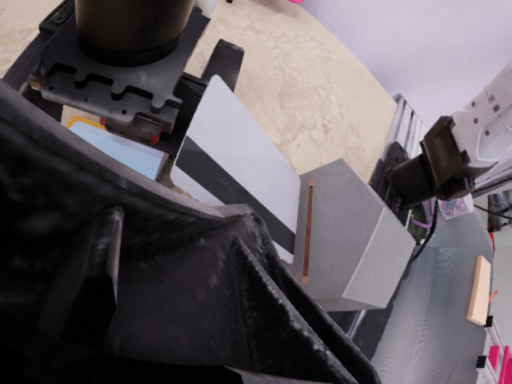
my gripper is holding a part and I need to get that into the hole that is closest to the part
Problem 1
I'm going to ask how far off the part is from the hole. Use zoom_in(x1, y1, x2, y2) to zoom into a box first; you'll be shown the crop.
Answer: zoom_in(120, 70, 380, 330)
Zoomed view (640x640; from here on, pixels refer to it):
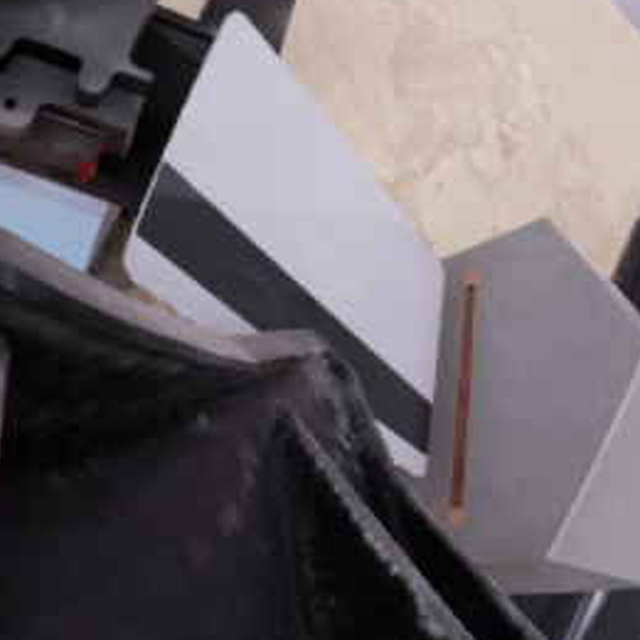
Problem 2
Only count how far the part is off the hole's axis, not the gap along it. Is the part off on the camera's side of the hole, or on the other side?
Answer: the other side
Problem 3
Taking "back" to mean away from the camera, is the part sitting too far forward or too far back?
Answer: too far back
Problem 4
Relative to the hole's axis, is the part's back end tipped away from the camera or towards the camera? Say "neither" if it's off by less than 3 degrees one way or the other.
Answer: Towards
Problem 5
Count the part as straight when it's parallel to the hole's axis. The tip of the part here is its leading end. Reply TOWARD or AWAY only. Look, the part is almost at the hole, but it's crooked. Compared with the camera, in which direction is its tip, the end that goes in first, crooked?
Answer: AWAY
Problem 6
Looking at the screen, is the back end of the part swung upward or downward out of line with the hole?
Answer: upward
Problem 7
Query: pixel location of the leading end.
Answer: [434, 367]
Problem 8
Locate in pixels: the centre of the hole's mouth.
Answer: [463, 389]
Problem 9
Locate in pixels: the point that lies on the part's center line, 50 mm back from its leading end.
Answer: [317, 247]
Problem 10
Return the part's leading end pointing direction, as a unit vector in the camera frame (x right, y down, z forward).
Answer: [0.52, 0.49, 0.69]
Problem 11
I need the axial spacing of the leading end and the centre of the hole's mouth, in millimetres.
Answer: 7.1 mm
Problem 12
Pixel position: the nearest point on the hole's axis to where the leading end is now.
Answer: [445, 378]
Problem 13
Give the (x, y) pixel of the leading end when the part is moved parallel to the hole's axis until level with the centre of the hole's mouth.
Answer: [453, 378]
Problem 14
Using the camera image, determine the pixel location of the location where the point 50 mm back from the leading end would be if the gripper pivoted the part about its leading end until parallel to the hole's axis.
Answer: [265, 268]
